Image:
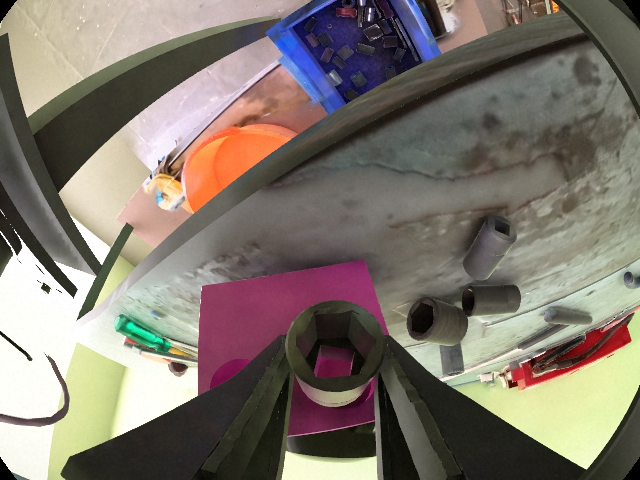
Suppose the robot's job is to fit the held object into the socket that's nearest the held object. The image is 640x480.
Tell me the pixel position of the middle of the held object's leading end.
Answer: (333, 373)

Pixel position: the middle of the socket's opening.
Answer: (343, 375)

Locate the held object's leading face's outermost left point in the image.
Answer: (298, 373)

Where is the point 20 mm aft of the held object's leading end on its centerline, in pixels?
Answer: (334, 360)

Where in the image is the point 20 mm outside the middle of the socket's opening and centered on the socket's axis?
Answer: (344, 365)

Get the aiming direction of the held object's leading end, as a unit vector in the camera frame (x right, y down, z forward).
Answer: [0.03, 0.67, 0.74]

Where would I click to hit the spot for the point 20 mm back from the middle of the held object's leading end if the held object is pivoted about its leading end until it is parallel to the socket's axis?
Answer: (333, 361)

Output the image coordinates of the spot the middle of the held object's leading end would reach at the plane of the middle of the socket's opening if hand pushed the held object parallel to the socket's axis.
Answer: (333, 378)

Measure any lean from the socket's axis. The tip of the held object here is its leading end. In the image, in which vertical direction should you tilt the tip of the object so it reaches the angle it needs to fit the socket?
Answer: Up

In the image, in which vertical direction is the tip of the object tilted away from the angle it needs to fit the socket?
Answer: Down
